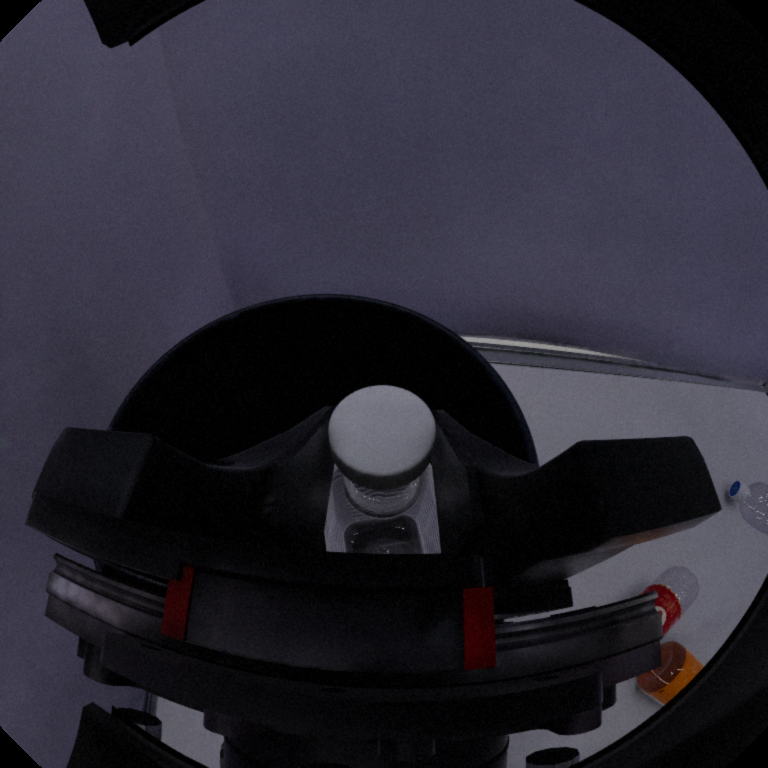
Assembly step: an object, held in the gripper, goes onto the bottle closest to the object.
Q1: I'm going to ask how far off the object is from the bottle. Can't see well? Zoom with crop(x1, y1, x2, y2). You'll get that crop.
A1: crop(280, 370, 460, 550)
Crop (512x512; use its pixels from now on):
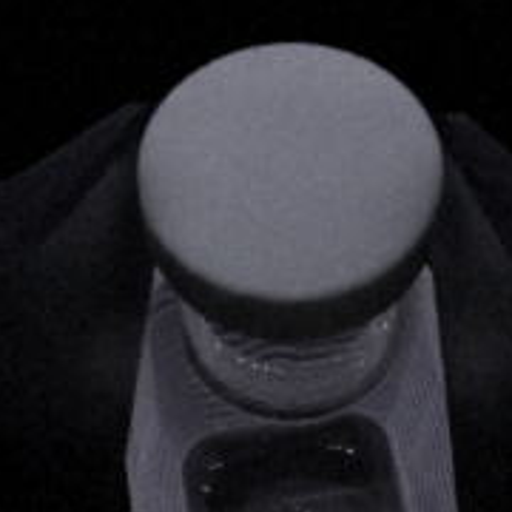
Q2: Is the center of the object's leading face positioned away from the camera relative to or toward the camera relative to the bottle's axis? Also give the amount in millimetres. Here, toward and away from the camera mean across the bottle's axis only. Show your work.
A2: Lower end at (291, 208), bottle at (288, 275)
Gap along the axis ≈ 32.1 mm
Pushed straight on, it lands at (293, 302)
Its miss has a component of 26.9 px toward the camera
Scale that way ≈ 5.48 px/mm
Offset = 26.9 / 5.48 = 4.9 mm
Answer: toward, 4.9 mm
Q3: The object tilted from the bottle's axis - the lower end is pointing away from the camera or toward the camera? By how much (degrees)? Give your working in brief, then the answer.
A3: Lower end at (291, 208)
10 mm back along its center line: (289, 169)
If it were straight, that would be at (290, 171)
The difference has a component of 2.1 px away from the camera
At about 6.68 px/mm, that's 2.1 / 6.68 = 0.3 mm
Its top leans asin(0.3 / 10) = 2° that way, so its lower end points toward the camera
Answer: toward, 2 deg
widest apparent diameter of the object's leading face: 290 px
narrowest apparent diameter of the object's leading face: 249 px
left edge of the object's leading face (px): (146, 212)
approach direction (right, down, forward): [0.01, 0.62, 0.78]
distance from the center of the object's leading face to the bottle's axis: 5.0 mm
